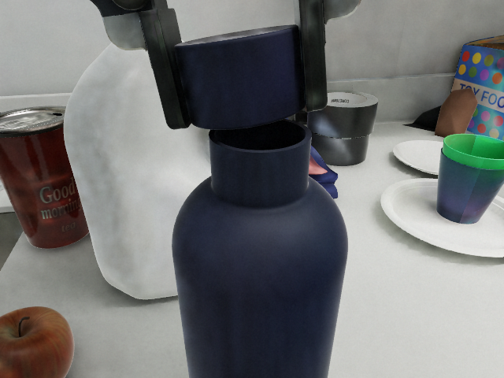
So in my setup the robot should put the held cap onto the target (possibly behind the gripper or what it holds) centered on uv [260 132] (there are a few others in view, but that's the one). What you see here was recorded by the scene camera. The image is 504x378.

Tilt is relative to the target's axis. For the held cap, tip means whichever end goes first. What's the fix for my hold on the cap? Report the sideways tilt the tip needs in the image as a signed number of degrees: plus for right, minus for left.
-8.3°
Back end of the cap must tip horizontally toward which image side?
Right
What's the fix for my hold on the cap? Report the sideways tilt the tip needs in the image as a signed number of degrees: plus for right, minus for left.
-8.3°
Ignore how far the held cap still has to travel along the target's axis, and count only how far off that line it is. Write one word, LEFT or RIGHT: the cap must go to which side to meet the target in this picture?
RIGHT
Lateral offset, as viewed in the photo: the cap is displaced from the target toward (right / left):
Left
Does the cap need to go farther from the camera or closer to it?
Closer to the camera, by 6.5 mm.
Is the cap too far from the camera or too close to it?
Too far from the camera, by 6.5 mm.
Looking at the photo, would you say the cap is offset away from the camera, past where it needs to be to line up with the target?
Yes
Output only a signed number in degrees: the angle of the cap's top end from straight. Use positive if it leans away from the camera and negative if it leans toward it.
2.3
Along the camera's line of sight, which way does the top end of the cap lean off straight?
Away from the camera
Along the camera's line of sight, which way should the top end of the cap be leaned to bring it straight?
Toward the camera
